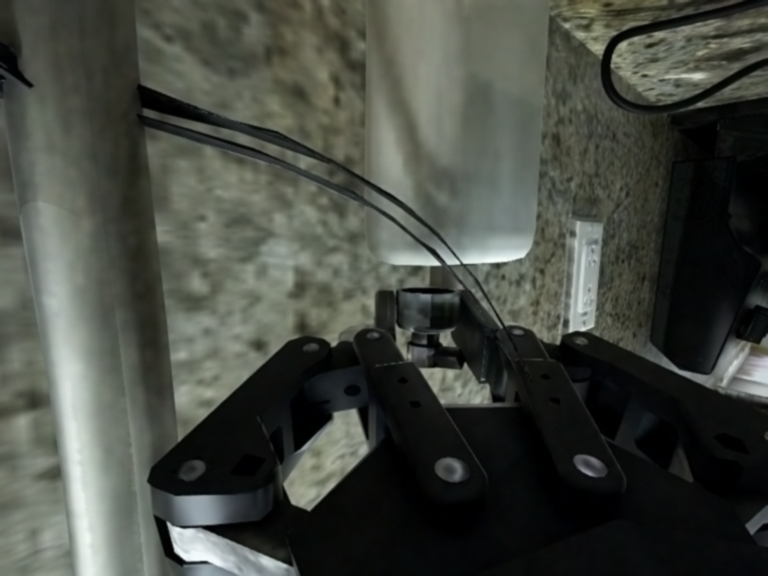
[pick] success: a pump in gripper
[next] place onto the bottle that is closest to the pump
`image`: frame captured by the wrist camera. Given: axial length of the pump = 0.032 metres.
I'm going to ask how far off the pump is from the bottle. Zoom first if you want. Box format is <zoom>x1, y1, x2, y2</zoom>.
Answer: <zoom>360, 240, 530, 410</zoom>
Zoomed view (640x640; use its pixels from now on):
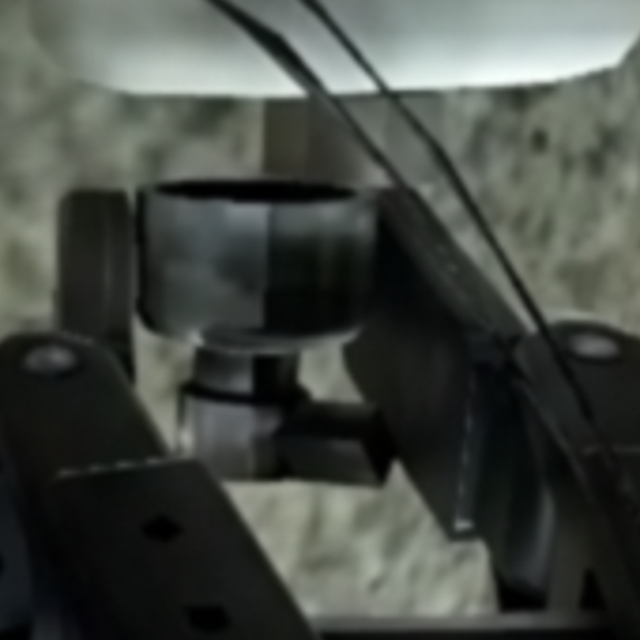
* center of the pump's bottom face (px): (255, 185)
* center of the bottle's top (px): (353, 173)
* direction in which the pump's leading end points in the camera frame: [0.04, -0.99, -0.13]
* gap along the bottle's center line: 1.3 mm
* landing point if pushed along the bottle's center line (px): (255, 173)
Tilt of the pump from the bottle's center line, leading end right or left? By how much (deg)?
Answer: 1 deg right
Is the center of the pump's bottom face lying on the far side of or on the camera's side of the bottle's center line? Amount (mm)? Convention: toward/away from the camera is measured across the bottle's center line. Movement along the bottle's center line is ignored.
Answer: Hard to tell from this view: somewhere between 13.0 mm to the camera's side and 0.0 mm. I'd look again from closer, or from another side.
